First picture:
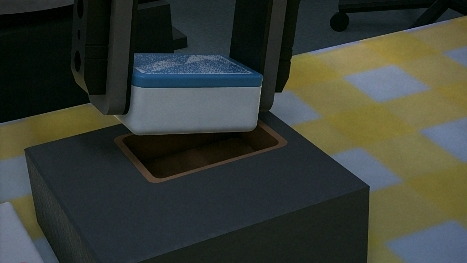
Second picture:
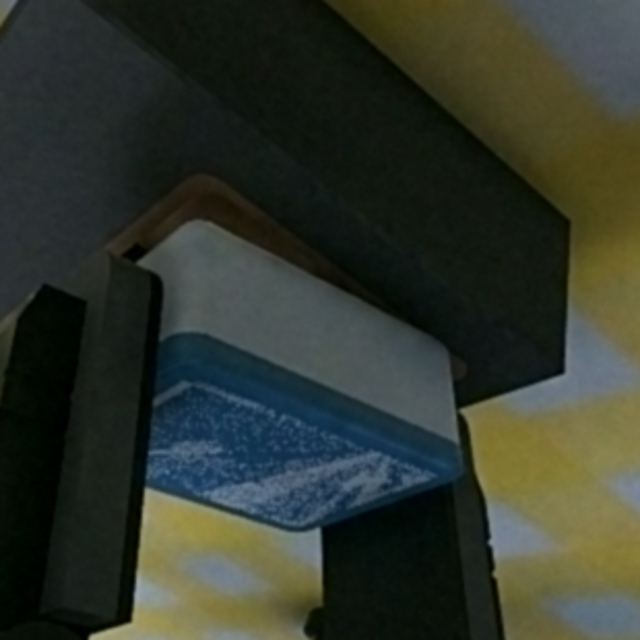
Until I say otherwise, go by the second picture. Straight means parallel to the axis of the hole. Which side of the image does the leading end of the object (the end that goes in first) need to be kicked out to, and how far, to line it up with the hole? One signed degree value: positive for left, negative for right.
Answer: -14°
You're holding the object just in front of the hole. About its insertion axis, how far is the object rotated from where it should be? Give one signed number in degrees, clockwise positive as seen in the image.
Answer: +2°
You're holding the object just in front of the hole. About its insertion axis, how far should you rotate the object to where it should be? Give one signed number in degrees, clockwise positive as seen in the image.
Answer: -2°
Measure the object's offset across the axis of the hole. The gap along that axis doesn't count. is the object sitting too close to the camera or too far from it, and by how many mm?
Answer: too close to the camera, 6.9 mm
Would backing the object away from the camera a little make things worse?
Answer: No
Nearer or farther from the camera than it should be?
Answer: nearer
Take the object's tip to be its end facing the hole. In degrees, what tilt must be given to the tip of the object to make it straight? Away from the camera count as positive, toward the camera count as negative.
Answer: +2°
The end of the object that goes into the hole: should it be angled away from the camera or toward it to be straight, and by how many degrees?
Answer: Away from the camera, 2°
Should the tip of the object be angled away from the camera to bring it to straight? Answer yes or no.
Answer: yes
